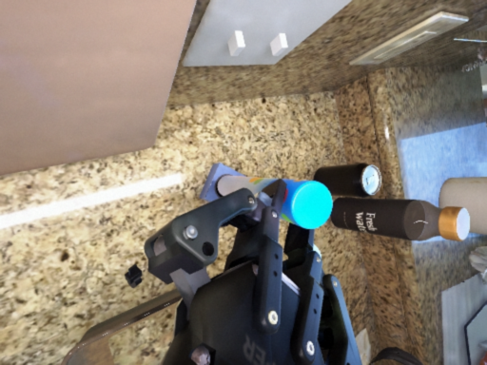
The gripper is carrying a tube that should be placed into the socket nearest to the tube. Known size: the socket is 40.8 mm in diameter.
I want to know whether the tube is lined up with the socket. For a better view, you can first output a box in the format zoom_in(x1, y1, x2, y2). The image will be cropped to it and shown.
zoom_in(190, 130, 290, 230)
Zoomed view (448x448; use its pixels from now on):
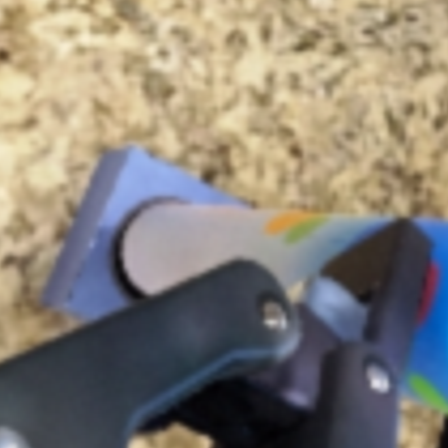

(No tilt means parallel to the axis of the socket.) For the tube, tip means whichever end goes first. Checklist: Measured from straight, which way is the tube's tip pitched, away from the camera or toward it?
The tip is pitched 8.7° away from the camera.

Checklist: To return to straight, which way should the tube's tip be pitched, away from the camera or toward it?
The tip should be pitched 8.7° toward the camera.

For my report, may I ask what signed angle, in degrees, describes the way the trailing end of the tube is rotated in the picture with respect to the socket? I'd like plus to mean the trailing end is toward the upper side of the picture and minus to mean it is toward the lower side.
-3.4°

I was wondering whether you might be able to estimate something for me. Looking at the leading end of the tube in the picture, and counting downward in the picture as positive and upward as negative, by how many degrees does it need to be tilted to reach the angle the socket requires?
+3.4°

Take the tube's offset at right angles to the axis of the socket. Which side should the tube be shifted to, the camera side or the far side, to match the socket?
The far side, 5 mm.

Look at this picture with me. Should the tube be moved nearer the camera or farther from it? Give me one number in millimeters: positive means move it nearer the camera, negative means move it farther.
-5 mm

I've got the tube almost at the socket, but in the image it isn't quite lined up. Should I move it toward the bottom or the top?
bottom

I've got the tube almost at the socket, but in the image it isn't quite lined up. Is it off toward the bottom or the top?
top

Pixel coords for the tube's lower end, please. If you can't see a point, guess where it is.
(168, 250)

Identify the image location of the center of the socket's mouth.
(167, 257)

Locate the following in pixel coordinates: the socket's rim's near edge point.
(114, 257)

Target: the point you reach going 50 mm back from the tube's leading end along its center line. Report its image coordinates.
(210, 259)

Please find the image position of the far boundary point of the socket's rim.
(216, 256)

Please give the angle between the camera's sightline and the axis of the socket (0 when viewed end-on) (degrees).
23.6 degrees

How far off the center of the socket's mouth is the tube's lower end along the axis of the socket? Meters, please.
Unclear from this far: roughly 0.000 to 0.032 m. A closer look would help.

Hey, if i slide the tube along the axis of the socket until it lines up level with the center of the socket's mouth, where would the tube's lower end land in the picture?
(155, 250)

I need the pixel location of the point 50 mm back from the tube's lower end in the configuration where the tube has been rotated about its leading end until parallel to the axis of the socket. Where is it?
(232, 249)
